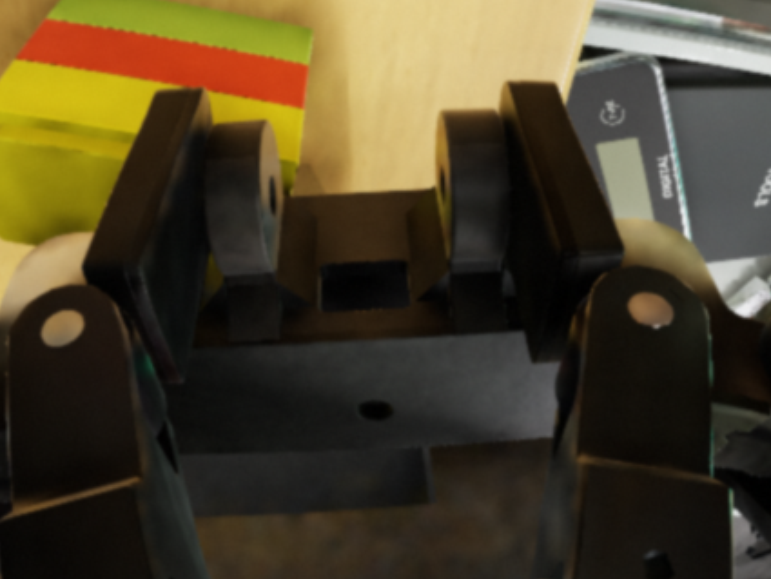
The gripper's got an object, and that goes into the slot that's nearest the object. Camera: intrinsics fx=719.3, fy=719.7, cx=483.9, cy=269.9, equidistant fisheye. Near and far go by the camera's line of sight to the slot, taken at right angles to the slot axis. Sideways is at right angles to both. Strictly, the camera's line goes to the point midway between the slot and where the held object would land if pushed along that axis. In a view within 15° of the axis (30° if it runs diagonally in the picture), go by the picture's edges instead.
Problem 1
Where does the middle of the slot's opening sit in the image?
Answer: (235, 437)
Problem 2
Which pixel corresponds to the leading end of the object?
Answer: (373, 375)
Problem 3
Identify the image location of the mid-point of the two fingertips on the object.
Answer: (357, 119)
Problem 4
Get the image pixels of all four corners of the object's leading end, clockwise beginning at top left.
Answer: (190, 319), (551, 296), (589, 433), (169, 463)
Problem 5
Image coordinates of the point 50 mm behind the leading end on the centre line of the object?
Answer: (355, 161)
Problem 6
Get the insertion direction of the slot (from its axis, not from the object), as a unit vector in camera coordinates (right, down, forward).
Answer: [-0.05, 0.70, 0.71]
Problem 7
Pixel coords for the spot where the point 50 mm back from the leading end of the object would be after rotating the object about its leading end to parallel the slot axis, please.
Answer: (351, 163)
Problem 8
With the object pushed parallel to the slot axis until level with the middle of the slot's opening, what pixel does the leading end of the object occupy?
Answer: (377, 408)
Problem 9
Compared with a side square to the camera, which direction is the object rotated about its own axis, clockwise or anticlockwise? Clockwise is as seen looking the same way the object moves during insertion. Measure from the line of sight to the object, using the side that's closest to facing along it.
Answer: Clockwise
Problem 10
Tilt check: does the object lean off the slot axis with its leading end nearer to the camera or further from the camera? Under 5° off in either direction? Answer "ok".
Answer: ok
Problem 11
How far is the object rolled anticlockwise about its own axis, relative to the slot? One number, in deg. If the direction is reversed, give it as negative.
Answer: 0
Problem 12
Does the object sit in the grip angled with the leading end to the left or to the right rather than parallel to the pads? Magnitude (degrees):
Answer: Right, 2°
